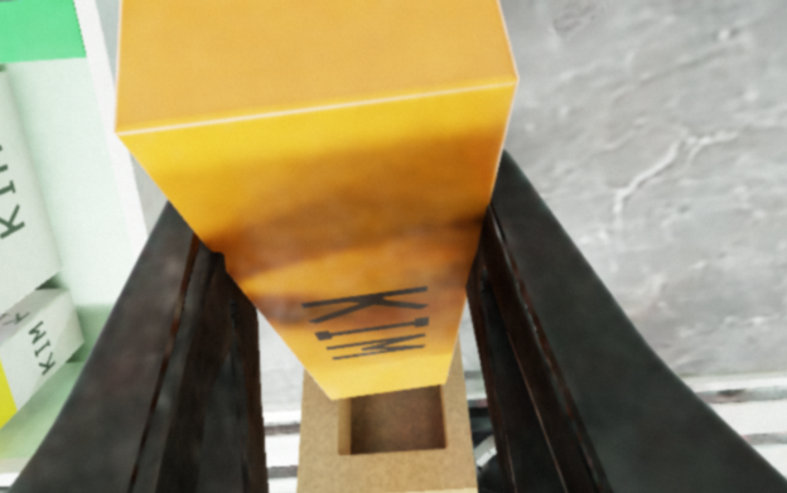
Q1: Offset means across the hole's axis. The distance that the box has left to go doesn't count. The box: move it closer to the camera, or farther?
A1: Closer
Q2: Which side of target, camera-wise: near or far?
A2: Far.
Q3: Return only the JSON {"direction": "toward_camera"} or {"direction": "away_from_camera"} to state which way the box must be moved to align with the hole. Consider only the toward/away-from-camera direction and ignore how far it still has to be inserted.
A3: {"direction": "toward_camera"}
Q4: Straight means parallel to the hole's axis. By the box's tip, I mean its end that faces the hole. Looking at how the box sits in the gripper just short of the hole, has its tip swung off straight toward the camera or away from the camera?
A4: Its tip has swung 16° away from the camera.
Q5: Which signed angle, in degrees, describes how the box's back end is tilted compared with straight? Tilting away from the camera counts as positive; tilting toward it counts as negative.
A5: -16°
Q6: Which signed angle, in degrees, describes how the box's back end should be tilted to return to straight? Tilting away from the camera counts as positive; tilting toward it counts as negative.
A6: +16°
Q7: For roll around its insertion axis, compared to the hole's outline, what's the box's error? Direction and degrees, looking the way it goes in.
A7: Counterclockwise 4°
